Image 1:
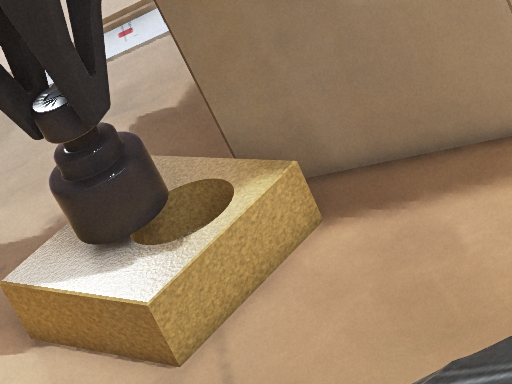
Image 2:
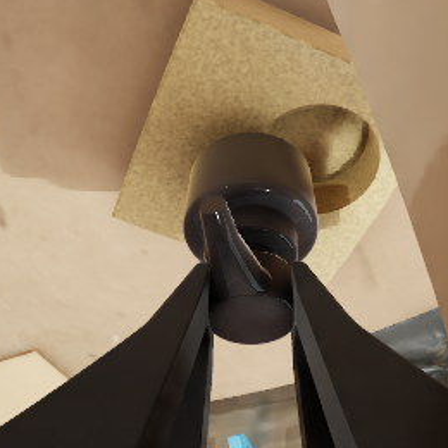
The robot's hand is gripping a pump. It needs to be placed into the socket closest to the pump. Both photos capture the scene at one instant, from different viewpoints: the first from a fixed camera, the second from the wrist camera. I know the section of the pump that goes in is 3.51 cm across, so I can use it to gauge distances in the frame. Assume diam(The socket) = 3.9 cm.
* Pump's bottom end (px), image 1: (122, 211)
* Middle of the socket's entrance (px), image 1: (181, 211)
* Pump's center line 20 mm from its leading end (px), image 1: (96, 165)
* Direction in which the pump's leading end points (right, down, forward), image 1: [0.38, 0.78, 0.49]
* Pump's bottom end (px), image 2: (250, 183)
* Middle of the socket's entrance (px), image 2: (316, 163)
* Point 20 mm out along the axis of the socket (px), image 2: (323, 202)
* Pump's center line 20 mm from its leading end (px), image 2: (250, 230)
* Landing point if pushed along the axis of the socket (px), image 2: (250, 171)
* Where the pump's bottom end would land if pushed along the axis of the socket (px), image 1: (129, 226)
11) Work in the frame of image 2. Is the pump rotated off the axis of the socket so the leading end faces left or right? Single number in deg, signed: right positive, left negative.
-1
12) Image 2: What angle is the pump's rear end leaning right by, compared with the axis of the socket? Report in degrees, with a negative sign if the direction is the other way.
1
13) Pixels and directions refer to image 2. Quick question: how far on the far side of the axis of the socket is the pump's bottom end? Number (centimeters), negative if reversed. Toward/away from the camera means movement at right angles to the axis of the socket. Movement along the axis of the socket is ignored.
0.10
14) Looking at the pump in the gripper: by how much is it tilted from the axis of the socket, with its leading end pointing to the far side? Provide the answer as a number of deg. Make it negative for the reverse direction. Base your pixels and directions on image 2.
-4
